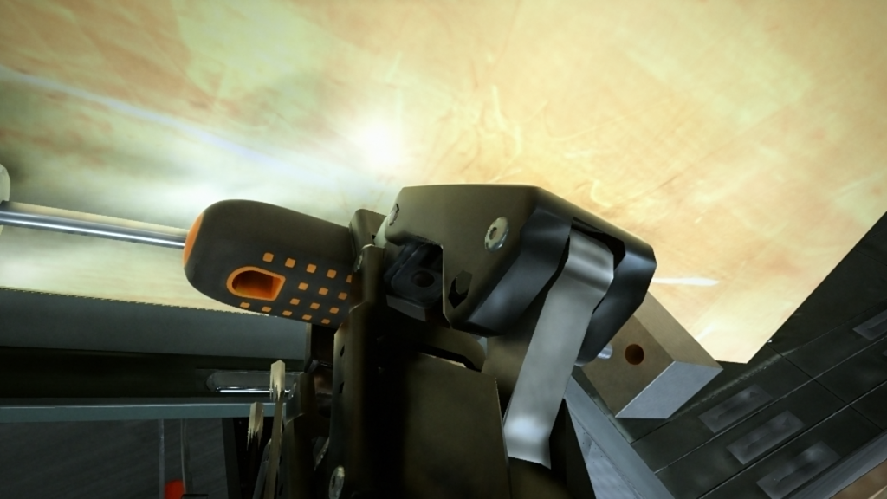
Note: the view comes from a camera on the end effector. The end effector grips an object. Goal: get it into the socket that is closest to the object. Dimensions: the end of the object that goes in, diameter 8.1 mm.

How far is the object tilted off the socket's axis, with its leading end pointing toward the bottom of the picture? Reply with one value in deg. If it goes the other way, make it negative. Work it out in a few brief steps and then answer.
Leading end at [606, 350]
50 mm back along its center line: [527, 329]
If it were straight, that would be at [535, 339]
The difference has a component of 8.6 px toward the top of the picture
At about 2.44 px/mm, that's 8.6 / 2.44 = 3.5 mm
Its back end leans asin(3.5 / 50) = 4° that way, so its leading end points toward the bottom of the picture
So: 4
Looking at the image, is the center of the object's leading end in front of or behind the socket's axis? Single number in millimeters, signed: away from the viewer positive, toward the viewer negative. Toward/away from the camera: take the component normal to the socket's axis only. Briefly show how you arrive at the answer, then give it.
Leading end at [606, 350], socket at [634, 354]
Gap along the axis ≈ 20.7 mm
Pushed straight in, it lands at [630, 354]
Its miss has a component of 4.0 px away from the viewer
Scale that way ≈ 1.89 px/mm
Offset = 4.0 / 1.89 = 2.1 mm
So: 2.1
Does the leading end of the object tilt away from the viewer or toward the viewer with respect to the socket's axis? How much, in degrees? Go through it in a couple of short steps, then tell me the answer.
Leading end at [606, 350]
50 mm back along its center line: [527, 329]
If it were straight, that would be at [535, 339]
The difference has a component of 9.8 px away from the viewer
At about 1.85 px/mm, that's 9.8 / 1.85 = 5.3 mm
Its back end leans asin(5.3 / 50) = 6° that way, so its leading end points toward the viewer
So: 6 degrees toward
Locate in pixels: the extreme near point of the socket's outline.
[644, 356]
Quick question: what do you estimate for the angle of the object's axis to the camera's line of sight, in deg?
40
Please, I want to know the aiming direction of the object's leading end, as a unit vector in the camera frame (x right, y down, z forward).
[0.82, 0.28, 0.49]
